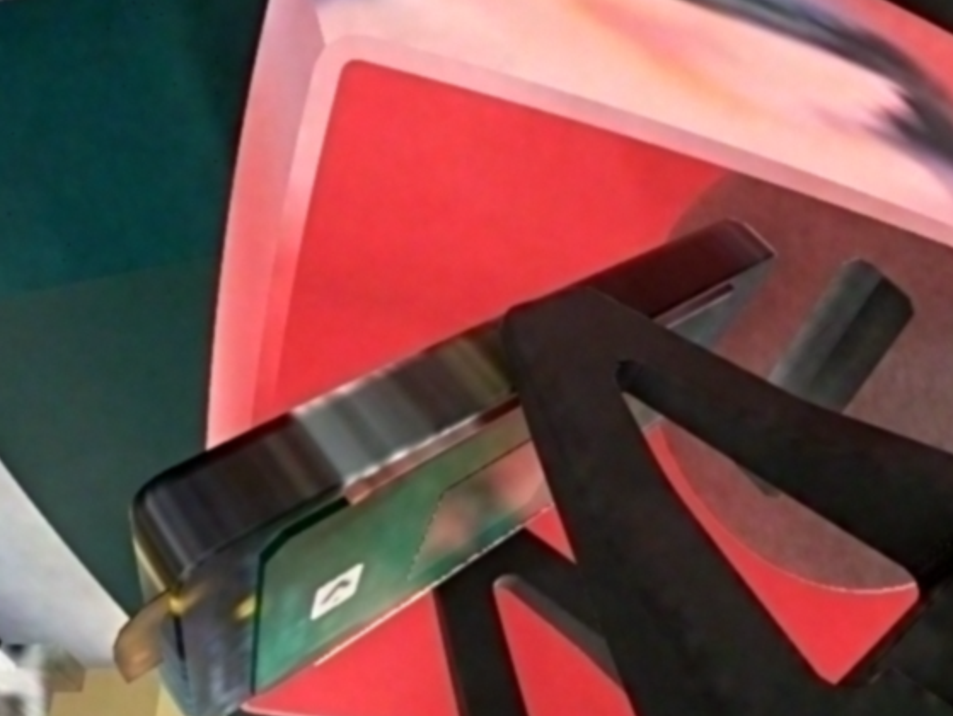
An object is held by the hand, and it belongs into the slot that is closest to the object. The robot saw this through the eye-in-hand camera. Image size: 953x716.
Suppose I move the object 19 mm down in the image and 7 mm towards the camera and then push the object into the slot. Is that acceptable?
Not yet. Tilt the object's rear end 7° up in the image, pivoting on its leading end. Roll it 6° counterclockwise, as seen from its rear end. Then make that move, and push it straight in.
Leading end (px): [695, 329]
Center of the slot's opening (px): [810, 385]
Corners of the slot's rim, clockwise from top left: [852, 246], [919, 306], [773, 504], [721, 449]
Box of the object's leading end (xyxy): [629, 221, 780, 424]
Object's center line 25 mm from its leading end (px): [613, 376]
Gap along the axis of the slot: 19 mm
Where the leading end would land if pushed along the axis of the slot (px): [752, 310]
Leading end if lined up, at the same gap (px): [757, 412]
